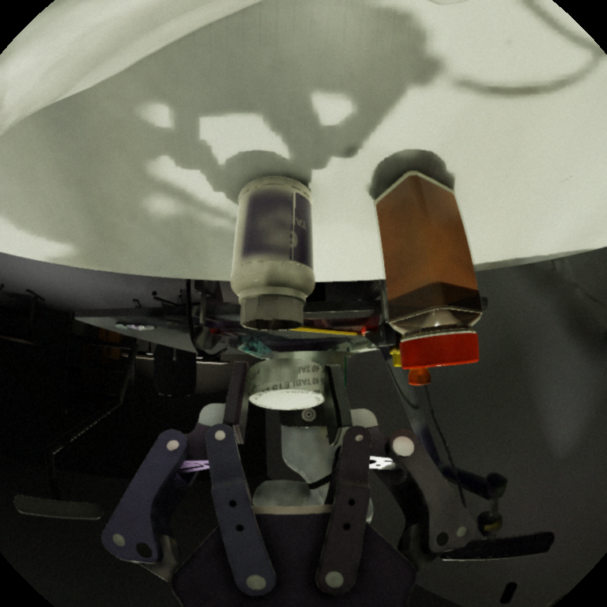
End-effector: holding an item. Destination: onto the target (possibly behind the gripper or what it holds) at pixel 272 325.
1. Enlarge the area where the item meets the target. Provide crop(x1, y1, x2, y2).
crop(190, 280, 340, 430)
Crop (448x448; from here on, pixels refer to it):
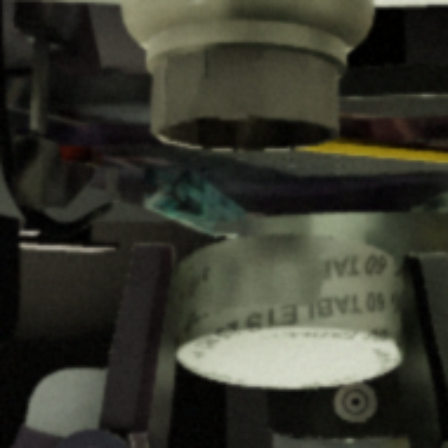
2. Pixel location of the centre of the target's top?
(245, 137)
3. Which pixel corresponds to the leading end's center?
(289, 280)
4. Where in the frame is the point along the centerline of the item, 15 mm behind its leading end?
(290, 362)
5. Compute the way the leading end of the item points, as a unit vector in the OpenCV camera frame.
[-0.03, -0.81, 0.59]
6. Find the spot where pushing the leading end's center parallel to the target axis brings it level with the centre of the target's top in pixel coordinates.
(289, 137)
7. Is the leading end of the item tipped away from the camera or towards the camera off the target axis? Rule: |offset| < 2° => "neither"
away
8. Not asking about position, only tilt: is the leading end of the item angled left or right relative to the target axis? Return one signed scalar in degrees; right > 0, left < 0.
1
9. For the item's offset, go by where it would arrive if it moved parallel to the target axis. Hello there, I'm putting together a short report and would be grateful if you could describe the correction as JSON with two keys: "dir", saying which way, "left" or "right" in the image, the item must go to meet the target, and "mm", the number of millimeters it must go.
{"dir": "left", "mm": 8}
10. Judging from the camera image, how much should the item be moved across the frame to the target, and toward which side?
8 mm toward the left
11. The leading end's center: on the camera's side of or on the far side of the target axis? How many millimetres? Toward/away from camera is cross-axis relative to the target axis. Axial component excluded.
Unclear from this view: somewhere between 7 mm to the camera's side and 4 mm to the far side. A closer look or another angle would help.
